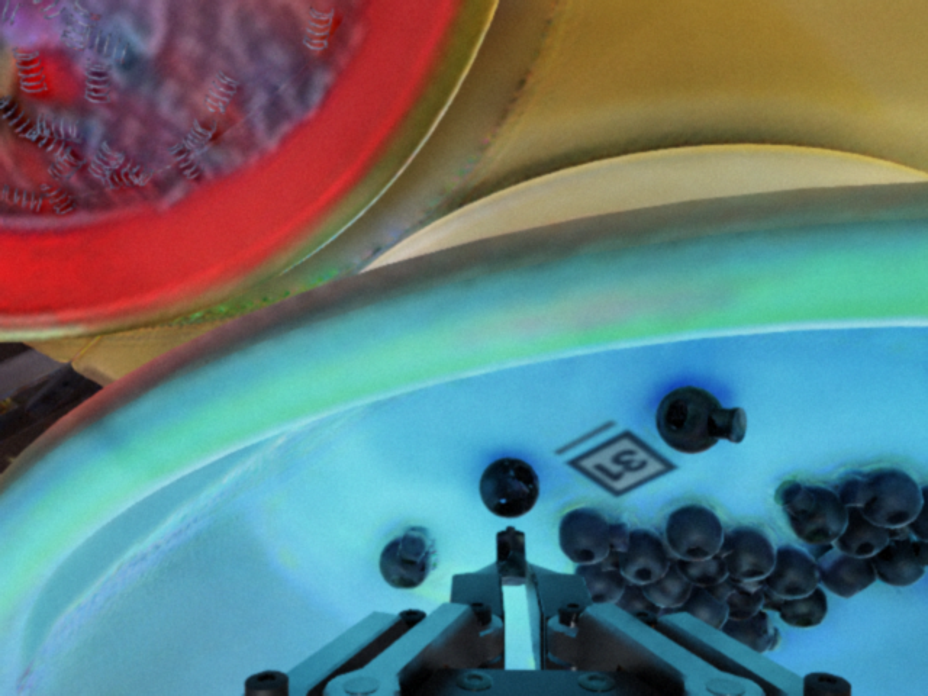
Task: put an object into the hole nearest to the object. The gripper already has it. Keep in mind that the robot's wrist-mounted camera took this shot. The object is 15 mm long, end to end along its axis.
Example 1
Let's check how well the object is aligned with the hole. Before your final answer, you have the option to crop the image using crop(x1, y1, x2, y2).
crop(440, 480, 590, 630)
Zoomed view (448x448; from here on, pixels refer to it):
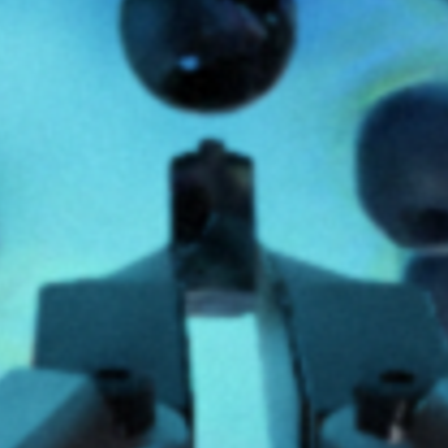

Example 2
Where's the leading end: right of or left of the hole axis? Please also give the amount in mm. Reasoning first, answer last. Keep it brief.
Leading end at [210, 142], hole at [208, 83]
Gap along the axis ≈ 7.7 mm
Pushed straight in, it lands at [209, 73]
Its miss has a component of 1.2 px right
Scale that way ≈ 10.2 px/mm
Offset = 1.2 / 10.2 = 0.1 mm
So: Right, 0.1 mm

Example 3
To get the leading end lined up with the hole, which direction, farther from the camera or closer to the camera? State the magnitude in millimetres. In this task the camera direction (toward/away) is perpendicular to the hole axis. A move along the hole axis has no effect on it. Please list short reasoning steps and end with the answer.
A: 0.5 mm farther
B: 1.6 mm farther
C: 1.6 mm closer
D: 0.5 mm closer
Leading end at [210, 142], hole at [208, 83]
Gap along the axis ≈ 7.7 mm
Pushed straight in, it lands at [209, 73]
Its miss has a component of 9.3 px closer to the camera
Scale that way ≈ 5.76 px/mm
Offset = 9.3 / 5.76 = 1.6 mm
So: B

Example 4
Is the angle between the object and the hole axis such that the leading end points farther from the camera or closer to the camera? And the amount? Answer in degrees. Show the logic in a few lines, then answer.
If it were straight, the object would be seen about 58° from end-on
It's seen about 70° from end-on
Its rear end leans 70 - 58 = 12° farther from the camera, so its leading end points closer to the camera
So: Closer, 12 degrees
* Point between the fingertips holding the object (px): [212, 261]
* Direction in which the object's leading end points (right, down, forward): [0.00, -0.84, 0.54]
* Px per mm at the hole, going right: 10.2
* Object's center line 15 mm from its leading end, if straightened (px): [212, 287]
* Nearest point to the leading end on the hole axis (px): [209, 152]
